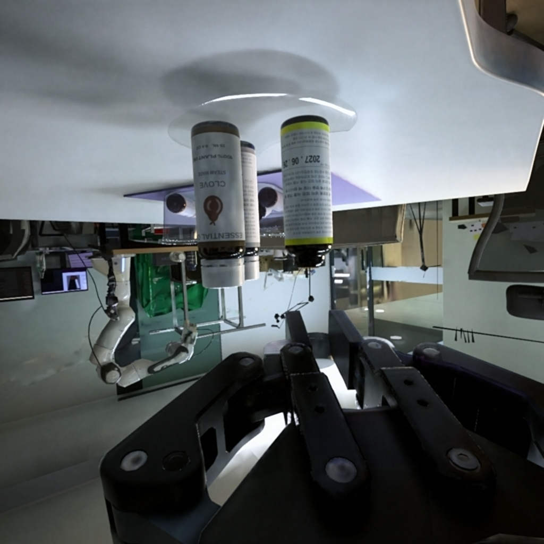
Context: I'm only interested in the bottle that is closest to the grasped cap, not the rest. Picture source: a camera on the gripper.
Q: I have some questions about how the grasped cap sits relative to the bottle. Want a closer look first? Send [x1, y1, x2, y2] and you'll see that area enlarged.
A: [250, 230, 390, 370]
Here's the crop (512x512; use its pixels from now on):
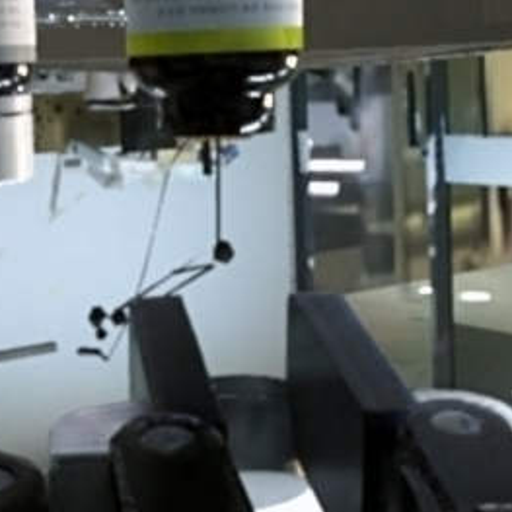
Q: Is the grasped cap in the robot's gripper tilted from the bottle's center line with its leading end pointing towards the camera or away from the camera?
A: Away
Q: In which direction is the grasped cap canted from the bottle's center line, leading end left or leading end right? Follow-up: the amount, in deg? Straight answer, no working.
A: 4 deg left
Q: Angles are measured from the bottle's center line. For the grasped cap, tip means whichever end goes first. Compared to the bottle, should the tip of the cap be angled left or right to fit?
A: Right.
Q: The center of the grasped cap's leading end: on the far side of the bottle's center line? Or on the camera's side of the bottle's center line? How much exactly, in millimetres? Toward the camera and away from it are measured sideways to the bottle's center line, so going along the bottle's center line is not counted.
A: Can't tell exactly from this view: somewhere between 6 mm to the camera's side and 11 mm to the far side. I'd look again from closer, or from another side.
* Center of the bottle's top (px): [217, 132]
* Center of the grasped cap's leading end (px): [225, 399]
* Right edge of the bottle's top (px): [276, 130]
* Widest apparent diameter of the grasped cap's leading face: 148 px
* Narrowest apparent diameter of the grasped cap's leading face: 49 px
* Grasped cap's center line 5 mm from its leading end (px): [229, 433]
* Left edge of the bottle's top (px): [158, 135]
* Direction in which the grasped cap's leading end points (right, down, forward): [-0.05, -0.86, 0.51]
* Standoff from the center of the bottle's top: 39 mm
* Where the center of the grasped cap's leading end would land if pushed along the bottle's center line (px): [215, 129]
